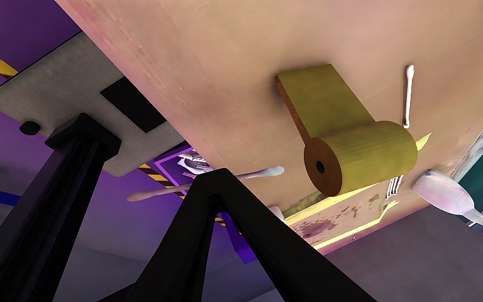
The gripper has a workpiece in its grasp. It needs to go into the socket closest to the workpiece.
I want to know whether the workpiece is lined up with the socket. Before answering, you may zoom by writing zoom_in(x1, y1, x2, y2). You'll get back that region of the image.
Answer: zoom_in(210, 100, 340, 230)
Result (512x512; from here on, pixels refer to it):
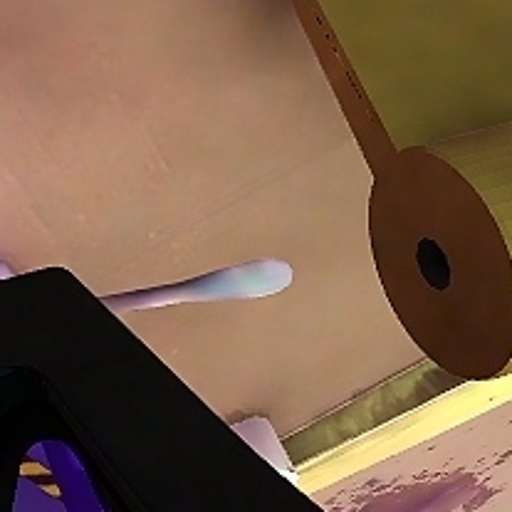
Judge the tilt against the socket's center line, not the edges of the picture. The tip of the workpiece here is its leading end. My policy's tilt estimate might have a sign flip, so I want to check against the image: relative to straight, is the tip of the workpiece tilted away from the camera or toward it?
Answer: The tip is tilted toward the camera.
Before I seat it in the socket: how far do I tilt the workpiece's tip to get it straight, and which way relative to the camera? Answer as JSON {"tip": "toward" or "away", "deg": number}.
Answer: {"tip": "away", "deg": 9.1}
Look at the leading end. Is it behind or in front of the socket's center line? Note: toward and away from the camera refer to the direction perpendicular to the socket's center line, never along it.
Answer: Behind
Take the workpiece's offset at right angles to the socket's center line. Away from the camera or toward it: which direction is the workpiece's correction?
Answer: Toward the camera.
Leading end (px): (293, 271)
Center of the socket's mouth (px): (432, 264)
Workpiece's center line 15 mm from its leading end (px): (164, 294)
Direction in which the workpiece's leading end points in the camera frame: [0.98, -0.18, -0.01]
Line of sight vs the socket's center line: 59.4 degrees
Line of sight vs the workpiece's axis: 78.4 degrees
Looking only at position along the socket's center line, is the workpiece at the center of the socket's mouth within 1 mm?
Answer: No
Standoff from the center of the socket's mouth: 15.1 mm
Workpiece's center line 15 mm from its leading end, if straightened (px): (169, 305)
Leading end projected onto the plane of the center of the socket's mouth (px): (410, 238)
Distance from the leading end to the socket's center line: 4.4 mm
